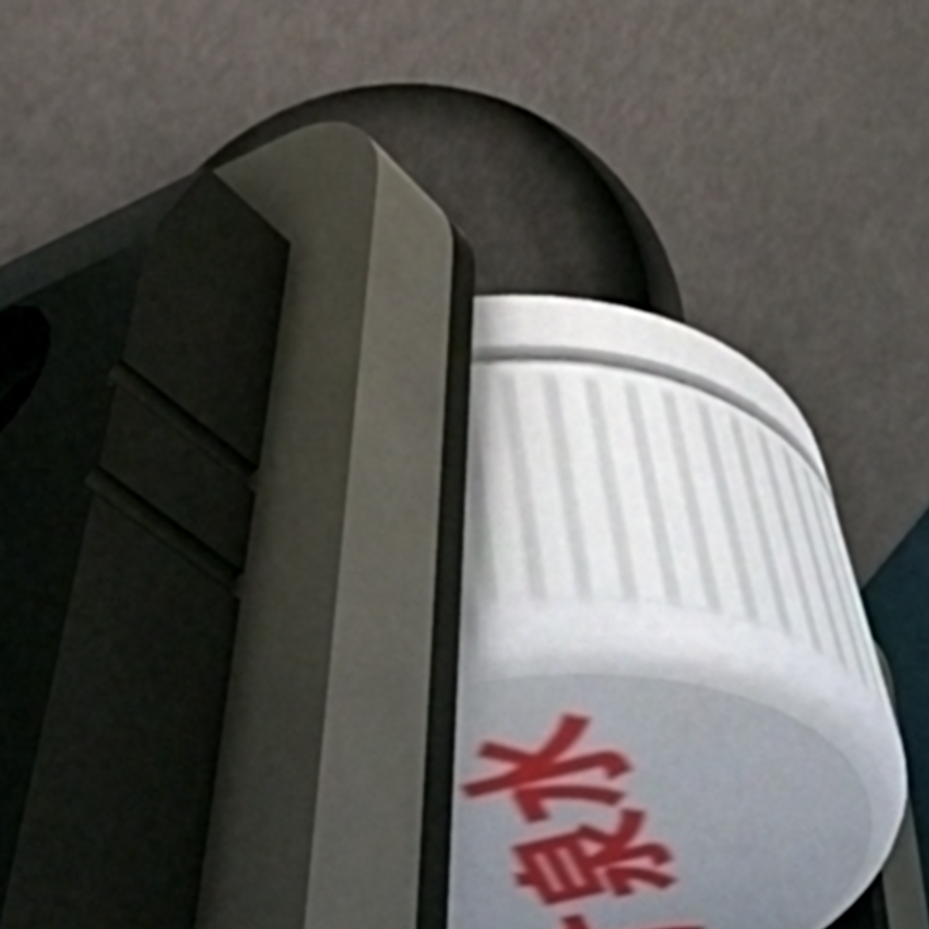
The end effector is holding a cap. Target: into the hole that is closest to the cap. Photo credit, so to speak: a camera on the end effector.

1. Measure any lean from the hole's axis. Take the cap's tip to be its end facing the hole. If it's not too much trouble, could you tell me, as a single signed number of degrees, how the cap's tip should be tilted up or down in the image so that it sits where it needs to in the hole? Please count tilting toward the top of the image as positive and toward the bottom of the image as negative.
-34°

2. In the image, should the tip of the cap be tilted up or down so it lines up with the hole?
down

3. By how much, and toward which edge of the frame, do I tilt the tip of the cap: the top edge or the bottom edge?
34° toward the bottom edge
